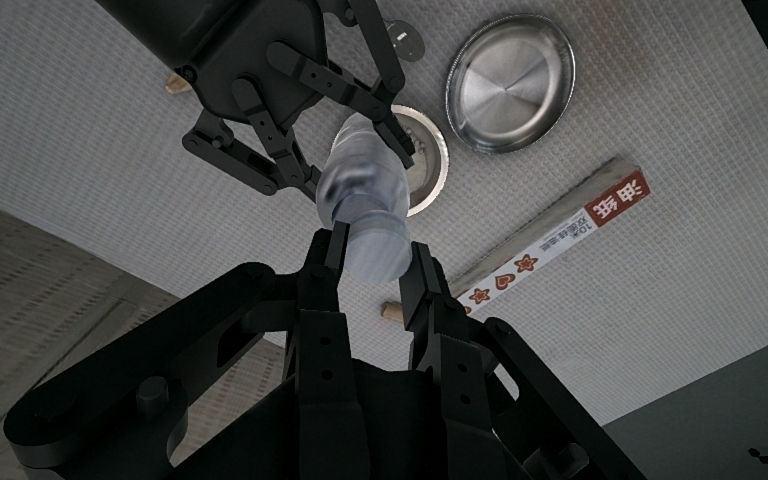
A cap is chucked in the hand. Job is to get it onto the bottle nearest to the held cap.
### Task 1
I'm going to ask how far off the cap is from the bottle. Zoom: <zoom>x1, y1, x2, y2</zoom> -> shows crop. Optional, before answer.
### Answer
<zoom>310, 180, 450, 320</zoom>
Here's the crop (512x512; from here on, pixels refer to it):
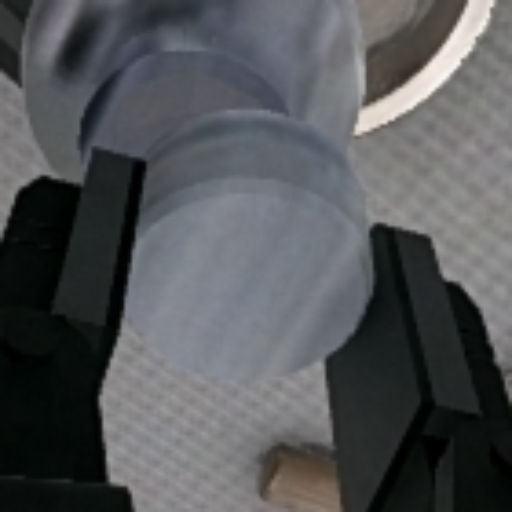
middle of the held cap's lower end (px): (245, 211)
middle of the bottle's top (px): (183, 198)
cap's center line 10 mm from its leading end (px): (244, 259)
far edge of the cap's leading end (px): (239, 302)
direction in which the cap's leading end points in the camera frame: [0.00, -0.59, 0.81]
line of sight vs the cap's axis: 36°
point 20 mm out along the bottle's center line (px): (174, 285)
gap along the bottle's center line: 3.6 mm
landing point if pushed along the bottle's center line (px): (246, 197)

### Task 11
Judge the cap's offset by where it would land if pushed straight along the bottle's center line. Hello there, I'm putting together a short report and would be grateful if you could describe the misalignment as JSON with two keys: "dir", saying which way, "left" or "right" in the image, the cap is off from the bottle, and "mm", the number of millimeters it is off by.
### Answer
{"dir": "right", "mm": 8.4}

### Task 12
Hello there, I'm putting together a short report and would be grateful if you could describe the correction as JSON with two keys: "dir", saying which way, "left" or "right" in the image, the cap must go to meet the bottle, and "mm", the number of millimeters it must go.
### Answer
{"dir": "left", "mm": 8.4}

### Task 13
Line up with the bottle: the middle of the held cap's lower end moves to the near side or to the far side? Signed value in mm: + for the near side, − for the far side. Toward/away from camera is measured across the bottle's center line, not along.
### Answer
-0.7

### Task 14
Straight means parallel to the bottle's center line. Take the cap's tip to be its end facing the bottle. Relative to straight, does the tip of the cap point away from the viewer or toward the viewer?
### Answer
toward

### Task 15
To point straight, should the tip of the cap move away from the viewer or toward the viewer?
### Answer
away
